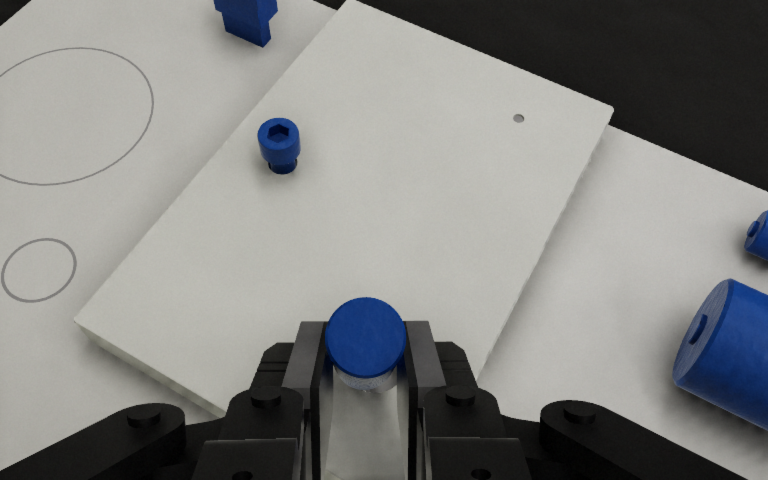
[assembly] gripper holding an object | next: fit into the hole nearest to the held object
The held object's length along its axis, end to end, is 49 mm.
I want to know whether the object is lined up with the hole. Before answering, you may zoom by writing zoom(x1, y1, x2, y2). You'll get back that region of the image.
zoom(230, 230, 480, 480)
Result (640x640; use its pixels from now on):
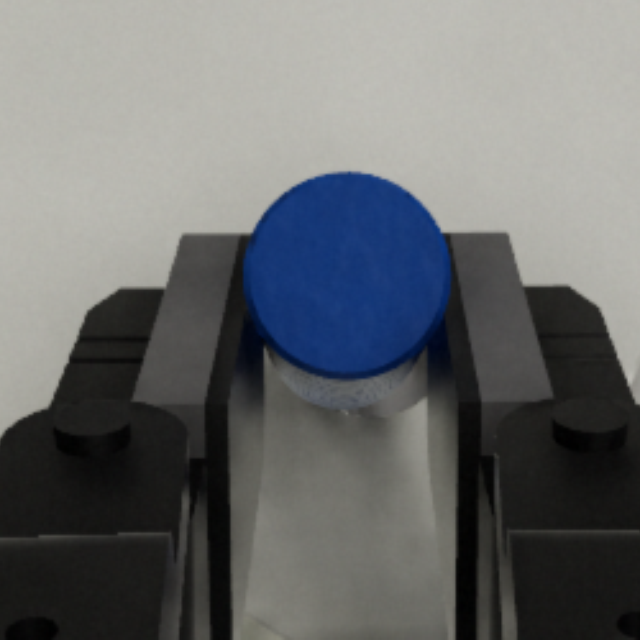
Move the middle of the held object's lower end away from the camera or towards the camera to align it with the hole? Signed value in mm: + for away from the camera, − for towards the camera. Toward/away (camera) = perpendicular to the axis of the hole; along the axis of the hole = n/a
1.5
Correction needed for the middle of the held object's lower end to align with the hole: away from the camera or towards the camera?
away
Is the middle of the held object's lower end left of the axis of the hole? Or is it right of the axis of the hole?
left
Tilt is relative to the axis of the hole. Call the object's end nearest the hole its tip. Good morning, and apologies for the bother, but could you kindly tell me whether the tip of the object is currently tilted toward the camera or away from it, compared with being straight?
Away
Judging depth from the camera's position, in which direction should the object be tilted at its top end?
Away from the camera's position
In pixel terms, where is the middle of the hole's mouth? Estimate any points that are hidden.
[370, 337]
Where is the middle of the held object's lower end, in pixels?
[343, 330]
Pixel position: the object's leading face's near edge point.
[341, 409]
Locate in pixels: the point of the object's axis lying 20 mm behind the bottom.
[344, 310]
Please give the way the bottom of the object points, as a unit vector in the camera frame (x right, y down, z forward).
[-0.03, 0.25, 0.97]
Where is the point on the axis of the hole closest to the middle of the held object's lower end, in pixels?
[371, 316]
